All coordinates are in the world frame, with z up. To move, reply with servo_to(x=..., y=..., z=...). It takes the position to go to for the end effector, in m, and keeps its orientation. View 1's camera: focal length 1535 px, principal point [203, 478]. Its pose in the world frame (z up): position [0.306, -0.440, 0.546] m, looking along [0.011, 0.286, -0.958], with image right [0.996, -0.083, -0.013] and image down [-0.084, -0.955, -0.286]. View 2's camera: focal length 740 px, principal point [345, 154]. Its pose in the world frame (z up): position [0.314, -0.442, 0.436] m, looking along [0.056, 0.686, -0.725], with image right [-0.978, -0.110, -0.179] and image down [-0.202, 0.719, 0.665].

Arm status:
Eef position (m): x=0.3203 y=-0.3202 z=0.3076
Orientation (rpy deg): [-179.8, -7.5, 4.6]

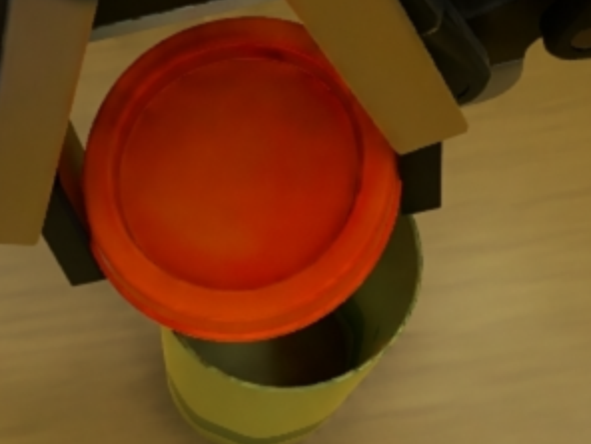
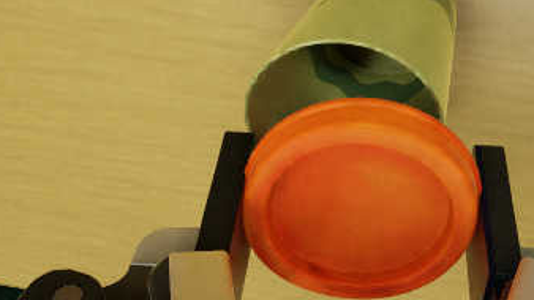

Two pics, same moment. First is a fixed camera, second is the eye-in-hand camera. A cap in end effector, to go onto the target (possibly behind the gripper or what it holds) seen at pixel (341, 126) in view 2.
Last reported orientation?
[-179.8, -7.5, 4.6]
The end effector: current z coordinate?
0.3076
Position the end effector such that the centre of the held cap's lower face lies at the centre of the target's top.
servo_to(x=0.3273, y=-0.3292, z=0.2961)
